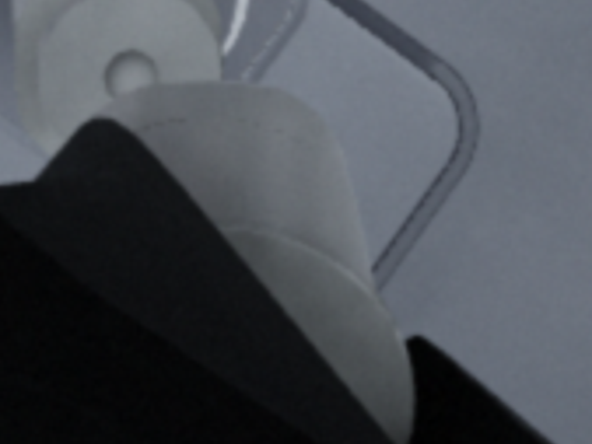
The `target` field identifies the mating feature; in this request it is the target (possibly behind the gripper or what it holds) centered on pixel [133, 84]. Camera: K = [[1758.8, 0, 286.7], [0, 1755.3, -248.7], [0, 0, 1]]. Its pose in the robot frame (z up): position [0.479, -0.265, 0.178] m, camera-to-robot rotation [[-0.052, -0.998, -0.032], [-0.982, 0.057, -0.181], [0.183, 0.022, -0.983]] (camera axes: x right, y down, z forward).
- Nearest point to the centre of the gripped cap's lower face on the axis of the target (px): [184, 193]
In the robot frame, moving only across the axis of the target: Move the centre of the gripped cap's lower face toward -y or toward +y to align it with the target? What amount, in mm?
1.5 mm +y
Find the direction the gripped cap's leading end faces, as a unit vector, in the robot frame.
[0.22, -0.14, -0.97]
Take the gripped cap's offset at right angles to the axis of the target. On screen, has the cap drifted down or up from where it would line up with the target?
Down
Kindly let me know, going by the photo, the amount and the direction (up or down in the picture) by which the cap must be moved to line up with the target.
Up, 1.6 mm
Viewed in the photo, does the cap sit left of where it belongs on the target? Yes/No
No
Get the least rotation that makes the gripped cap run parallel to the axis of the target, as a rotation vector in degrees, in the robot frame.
[8, 13, 0]
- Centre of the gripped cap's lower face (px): [204, 212]
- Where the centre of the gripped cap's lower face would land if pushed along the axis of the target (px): [149, 99]
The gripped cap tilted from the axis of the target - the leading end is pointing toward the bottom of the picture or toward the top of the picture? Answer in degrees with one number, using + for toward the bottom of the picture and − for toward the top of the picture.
-13
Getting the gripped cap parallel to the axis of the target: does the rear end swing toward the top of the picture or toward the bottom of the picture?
Up
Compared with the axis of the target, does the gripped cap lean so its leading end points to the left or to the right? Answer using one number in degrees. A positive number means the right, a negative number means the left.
+7
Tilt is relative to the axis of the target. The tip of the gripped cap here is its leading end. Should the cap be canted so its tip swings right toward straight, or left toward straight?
Left
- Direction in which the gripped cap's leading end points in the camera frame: [-0.06, -0.25, 0.97]
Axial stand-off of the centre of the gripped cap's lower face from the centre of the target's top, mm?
Can't tell exactly when looking along the axis: roughly 29 to 49 mm. A look from the side would help.
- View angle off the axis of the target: 13°
